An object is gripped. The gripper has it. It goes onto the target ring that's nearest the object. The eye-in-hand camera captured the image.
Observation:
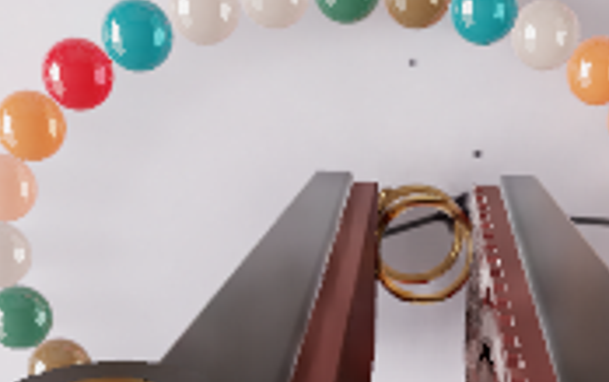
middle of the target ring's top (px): (414, 234)
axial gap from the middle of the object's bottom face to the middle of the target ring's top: 0.0068 m
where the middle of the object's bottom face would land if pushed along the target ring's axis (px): (416, 234)
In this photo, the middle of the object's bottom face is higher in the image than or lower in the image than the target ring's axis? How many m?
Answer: 0.0000 m
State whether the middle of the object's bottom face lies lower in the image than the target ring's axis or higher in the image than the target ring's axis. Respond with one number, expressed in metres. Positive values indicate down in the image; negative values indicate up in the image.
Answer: 0.0000
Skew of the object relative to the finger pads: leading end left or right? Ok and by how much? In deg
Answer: Can't tell exactly from this view: probably between 12° left and 28° right. A closer look or another angle would help.
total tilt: 15°
